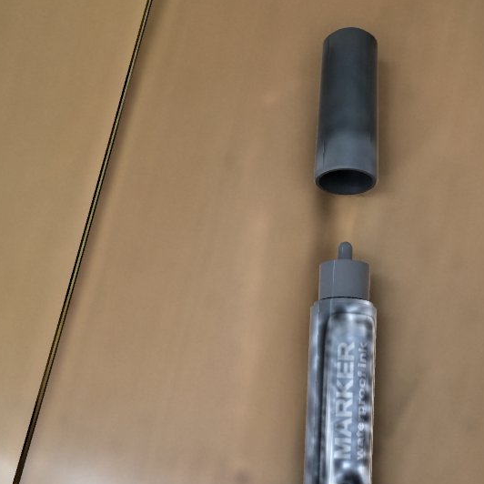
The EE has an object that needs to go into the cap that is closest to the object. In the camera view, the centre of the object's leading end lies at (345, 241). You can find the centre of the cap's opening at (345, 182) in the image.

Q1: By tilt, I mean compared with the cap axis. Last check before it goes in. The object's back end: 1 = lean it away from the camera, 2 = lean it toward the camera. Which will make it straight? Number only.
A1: 2
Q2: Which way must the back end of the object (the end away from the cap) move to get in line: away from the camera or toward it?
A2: Toward it
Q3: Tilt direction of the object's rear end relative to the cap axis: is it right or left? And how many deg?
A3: 0 deg
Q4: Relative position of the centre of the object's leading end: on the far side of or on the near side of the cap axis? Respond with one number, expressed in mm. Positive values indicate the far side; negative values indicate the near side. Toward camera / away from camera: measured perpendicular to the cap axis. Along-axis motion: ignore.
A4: -3
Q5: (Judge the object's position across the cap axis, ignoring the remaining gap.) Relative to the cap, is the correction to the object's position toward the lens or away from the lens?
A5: Away from the lens
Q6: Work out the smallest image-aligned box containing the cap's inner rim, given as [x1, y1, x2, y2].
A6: [319, 169, 372, 193]
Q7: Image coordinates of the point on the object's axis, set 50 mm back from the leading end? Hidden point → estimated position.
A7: (339, 413)
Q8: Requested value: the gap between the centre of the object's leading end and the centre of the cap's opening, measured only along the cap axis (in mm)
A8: 19 mm
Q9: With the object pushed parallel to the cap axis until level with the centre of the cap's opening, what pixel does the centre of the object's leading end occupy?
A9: (347, 177)
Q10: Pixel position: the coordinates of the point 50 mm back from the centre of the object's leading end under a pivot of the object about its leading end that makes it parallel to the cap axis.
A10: (340, 413)
